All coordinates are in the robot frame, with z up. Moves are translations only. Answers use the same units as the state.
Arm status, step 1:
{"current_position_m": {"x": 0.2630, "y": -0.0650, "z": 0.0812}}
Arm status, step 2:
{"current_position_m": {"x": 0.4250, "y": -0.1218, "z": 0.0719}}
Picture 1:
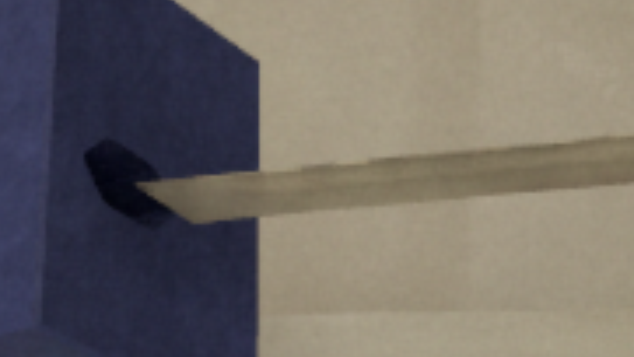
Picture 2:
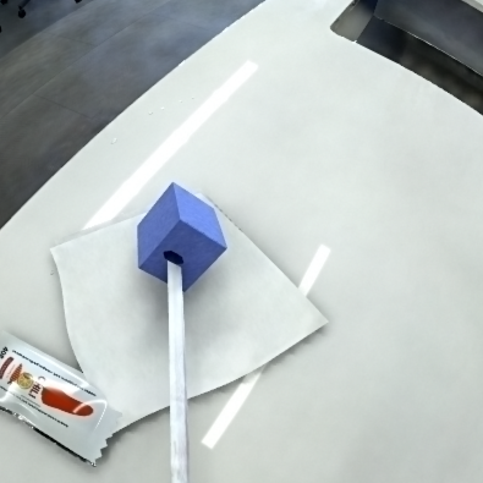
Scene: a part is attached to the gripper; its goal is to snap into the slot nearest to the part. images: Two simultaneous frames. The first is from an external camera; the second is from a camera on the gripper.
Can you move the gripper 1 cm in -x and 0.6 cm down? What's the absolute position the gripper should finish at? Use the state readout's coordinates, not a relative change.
{"x": 0.4150, "y": -0.1218, "z": 0.0659}
